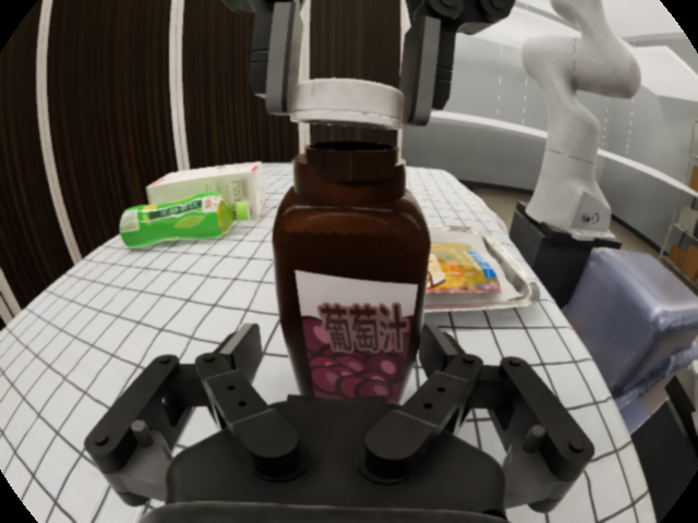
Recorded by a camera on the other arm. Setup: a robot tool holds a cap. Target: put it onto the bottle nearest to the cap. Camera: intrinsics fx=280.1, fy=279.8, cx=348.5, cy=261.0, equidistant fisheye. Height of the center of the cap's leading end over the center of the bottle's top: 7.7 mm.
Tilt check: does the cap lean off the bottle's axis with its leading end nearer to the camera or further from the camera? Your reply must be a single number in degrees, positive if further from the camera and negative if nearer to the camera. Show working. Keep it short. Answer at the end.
If it were straight, the cap would be seen about 88° from end-on
It's seen about 93° from end-on
Its rear end leans 93 - 88 = 5° further from the camera, so its leading end points nearer to the camera
Final answer: -5
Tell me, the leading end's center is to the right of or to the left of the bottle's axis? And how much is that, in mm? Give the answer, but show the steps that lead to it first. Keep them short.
Leading end at (346, 123), bottle at (351, 145)
Gap along the axis ≈ 7.7 mm
Pushed straight on, it lands at (345, 145)
Its miss has a component of 5.7 px to the left
Scale that way ≈ 2.85 px/mm
Offset = 5.7 / 2.85 = 2.0 mm
Final answer: 2.0 mm left
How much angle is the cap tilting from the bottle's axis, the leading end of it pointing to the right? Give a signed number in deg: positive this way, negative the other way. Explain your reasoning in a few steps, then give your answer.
Leading end at (346, 123)
10 mm back along its center line: (348, 96)
If it were straight, that would be at (346, 96)
The difference has a component of 2.0 px to the right
At about 2.92 px/mm, that's 2.0 / 2.92 = 0.7 mm
Its rear end leans asin(0.7 / 10) = 4° that way, so its leading end points to the left
Final answer: -4
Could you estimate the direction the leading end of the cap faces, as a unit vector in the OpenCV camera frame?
[-0.08, 0.90, 0.43]
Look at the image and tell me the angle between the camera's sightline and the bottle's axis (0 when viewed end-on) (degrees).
84
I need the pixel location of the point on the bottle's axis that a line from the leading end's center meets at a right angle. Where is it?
(351, 124)
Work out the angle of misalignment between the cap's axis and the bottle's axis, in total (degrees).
6
